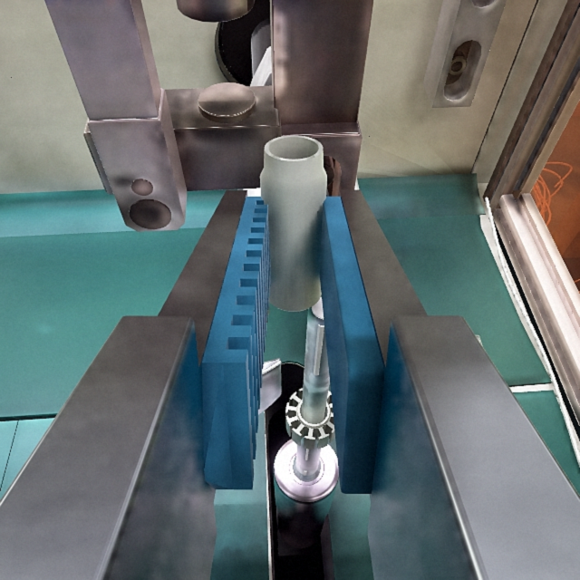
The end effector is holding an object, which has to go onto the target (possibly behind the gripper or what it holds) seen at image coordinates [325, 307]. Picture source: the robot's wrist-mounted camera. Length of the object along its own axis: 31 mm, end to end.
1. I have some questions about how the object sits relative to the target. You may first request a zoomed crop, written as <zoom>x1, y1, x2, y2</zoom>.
<zoom>180, 140, 420, 380</zoom>
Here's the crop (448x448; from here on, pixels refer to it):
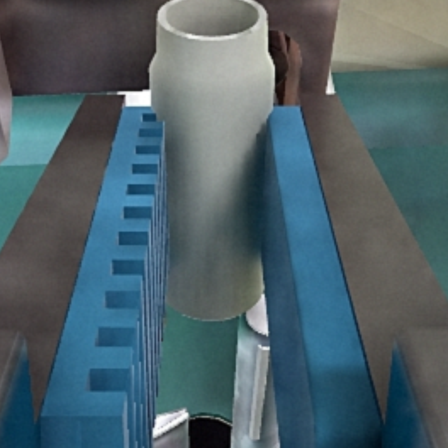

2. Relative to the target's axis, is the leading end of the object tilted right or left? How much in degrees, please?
right, 2°

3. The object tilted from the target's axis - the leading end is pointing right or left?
right

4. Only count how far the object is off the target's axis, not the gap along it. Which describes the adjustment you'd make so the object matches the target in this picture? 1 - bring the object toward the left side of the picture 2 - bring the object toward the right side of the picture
2

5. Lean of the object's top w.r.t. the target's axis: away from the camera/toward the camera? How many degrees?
away, 14°

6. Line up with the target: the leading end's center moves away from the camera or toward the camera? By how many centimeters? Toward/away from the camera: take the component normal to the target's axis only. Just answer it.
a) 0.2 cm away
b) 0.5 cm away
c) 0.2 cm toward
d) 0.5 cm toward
b

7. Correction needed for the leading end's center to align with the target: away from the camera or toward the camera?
away

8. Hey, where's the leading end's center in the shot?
[211, 287]

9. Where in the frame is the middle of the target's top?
[271, 313]

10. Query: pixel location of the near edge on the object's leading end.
[207, 323]

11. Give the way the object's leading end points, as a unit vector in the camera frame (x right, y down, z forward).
[0.00, 0.76, 0.65]

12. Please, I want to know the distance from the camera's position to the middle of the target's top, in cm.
11.1 cm

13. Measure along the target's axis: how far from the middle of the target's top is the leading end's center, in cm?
1.2 cm

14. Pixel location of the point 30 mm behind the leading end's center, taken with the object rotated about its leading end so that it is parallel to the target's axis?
[216, 70]

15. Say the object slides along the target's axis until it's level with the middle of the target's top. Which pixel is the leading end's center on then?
[210, 345]

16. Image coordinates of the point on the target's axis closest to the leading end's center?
[277, 254]

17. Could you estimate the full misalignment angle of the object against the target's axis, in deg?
14°
